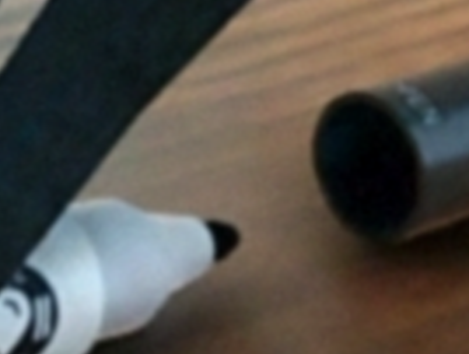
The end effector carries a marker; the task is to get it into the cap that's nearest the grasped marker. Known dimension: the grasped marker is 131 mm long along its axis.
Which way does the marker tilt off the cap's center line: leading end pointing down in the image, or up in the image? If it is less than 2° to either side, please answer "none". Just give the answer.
down
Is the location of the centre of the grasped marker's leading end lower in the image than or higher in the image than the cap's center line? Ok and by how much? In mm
lower, 2.2 mm
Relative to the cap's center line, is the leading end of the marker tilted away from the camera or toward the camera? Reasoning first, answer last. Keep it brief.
Leading end at (234, 235)
20 mm back along its center line: (94, 270)
If it were straight, that would be at (75, 289)
The difference has a component of 21.8 px toward the camera
At about 6.47 px/mm, that's 21.8 / 6.47 = 3.4 mm
Its rear end leans asin(3.4 / 20) = 10° that way, so its leading end points away from the camera
=> away
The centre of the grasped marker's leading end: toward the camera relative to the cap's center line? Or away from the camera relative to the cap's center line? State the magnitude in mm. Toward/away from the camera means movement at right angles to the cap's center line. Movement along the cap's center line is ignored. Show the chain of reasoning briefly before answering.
Leading end at (234, 235), cap at (367, 167)
Gap along the axis ≈ 15.6 mm
Pushed straight in, it lands at (352, 196)
Its miss has a component of 24.1 px away from the camera
Scale that way ≈ 6.9 px/mm
Offset = 24.1 / 6.9 = 3.5 mm
=> away, 3.5 mm
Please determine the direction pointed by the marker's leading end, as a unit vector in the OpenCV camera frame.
[0.75, -0.15, 0.64]
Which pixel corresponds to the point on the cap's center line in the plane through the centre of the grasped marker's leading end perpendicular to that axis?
(249, 206)
